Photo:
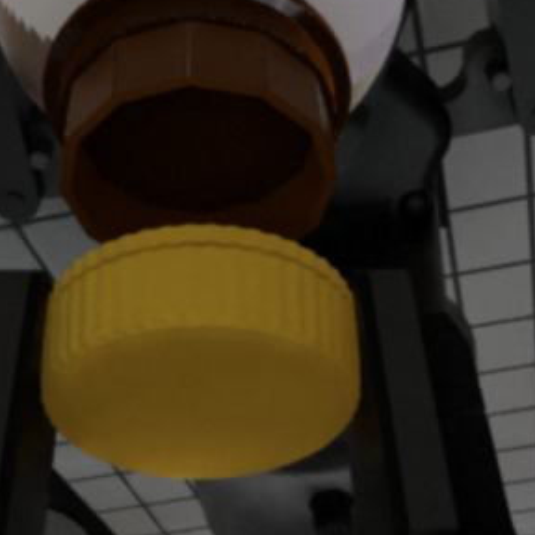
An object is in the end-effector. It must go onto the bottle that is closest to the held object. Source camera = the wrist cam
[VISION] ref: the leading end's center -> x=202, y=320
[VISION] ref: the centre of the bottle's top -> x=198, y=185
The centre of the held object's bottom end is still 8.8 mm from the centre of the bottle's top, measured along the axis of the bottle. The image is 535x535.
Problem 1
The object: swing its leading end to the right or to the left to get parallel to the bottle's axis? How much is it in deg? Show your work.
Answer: Leading end at x=202, y=320
10 mm back along its center line: x=202, y=387
If it were straight, that would be at x=202, y=386
The difference has a component of 0.9 px to the left
At about 8.13 px/mm, that's 0.9 / 8.13 = 0.1 mm
Its back end leans asin(0.1 / 10) = 1° that way, so its leading end points to the right
Answer: left, 1°

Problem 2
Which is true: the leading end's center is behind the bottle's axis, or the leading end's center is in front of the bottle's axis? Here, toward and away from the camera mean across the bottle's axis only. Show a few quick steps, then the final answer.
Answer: Leading end at x=202, y=320, bottle at x=198, y=185
Gap along the axis ≈ 8.8 mm
Pushed straight on, it lands at x=202, y=268
Its miss has a component of 82.6 px away from the viewer
Scale that way ≈ 5.19 px/mm
Offset = 82.6 / 5.19 = 15.9 mm
Answer: behind

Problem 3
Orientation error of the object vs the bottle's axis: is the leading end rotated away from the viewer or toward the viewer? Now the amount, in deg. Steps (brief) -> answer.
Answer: Leading end at x=202, y=320
10 mm back along its center line: x=202, y=387
If it were straight, that would be at x=202, y=386
The difference has a component of 1.7 px away from the viewer
At about 4.43 px/mm, that's 1.7 / 4.43 = 0.4 mm
Its back end leans asin(0.4 / 10) = 2° that way, so its leading end points toward the viewer
Answer: toward, 2°
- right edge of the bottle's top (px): x=336, y=185
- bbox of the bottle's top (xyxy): [60, 77, 337, 272]
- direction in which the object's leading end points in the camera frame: [-0.03, -0.80, 0.61]
